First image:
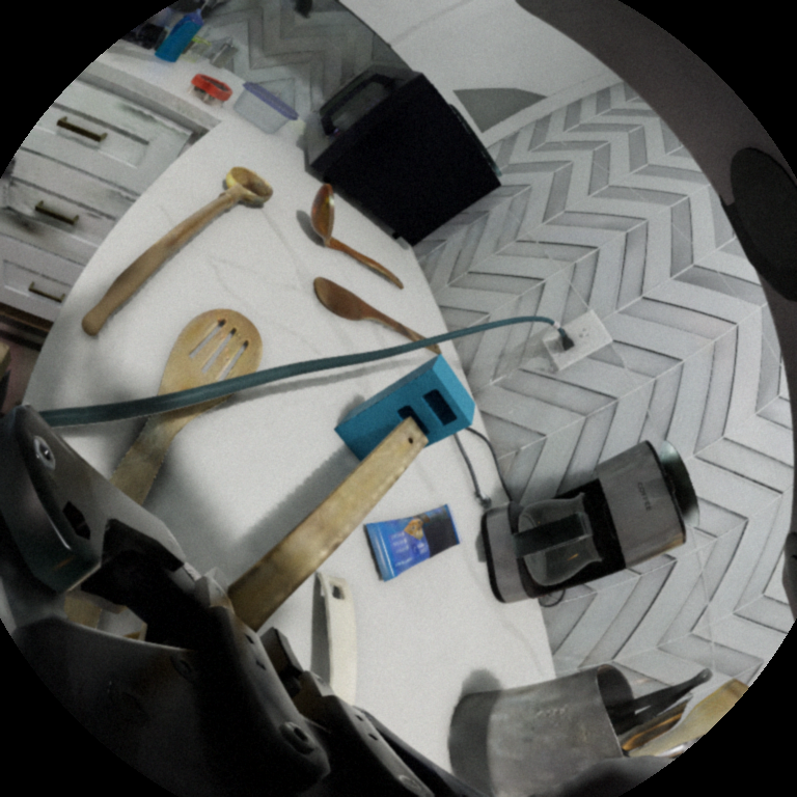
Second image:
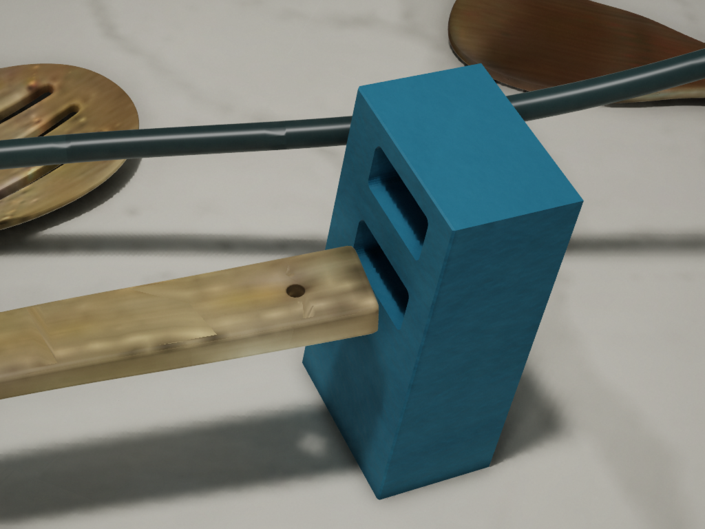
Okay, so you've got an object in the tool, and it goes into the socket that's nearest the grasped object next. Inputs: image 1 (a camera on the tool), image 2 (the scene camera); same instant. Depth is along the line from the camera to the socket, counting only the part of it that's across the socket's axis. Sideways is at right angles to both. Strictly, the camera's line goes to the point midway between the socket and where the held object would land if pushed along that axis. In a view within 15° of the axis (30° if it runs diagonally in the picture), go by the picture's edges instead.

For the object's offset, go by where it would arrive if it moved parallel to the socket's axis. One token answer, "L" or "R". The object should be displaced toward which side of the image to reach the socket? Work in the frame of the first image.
L
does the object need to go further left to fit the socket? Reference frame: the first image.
yes
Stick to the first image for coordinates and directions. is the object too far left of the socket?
no
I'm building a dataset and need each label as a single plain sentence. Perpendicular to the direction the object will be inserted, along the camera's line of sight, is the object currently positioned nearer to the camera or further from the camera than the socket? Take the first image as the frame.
It is positioned further from the camera.
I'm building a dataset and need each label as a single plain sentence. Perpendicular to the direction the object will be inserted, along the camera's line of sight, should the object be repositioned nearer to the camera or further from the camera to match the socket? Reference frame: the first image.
It should be repositioned nearer to the camera.
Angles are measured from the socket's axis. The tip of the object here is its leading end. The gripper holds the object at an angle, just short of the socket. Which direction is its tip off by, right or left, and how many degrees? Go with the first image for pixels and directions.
Right, 11 degrees
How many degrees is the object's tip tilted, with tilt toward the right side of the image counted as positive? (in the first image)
11°
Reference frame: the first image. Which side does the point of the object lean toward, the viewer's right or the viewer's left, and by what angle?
The viewer's right, 11°
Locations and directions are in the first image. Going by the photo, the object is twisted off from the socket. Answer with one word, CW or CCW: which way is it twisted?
CCW
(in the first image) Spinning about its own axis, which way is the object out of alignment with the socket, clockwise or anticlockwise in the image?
It's out anticlockwise.
